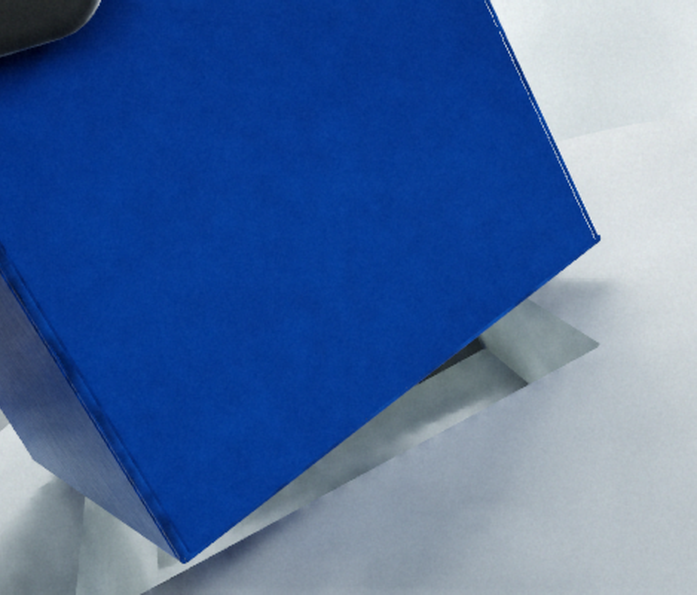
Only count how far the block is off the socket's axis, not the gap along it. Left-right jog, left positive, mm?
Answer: 1 mm
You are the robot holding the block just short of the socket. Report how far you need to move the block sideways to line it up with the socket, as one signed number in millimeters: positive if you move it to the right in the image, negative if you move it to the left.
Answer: -1 mm
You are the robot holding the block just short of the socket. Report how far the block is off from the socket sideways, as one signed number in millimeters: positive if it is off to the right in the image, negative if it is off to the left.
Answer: +1 mm
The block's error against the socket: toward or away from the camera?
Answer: Away
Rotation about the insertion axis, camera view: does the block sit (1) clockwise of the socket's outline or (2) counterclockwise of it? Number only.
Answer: 2
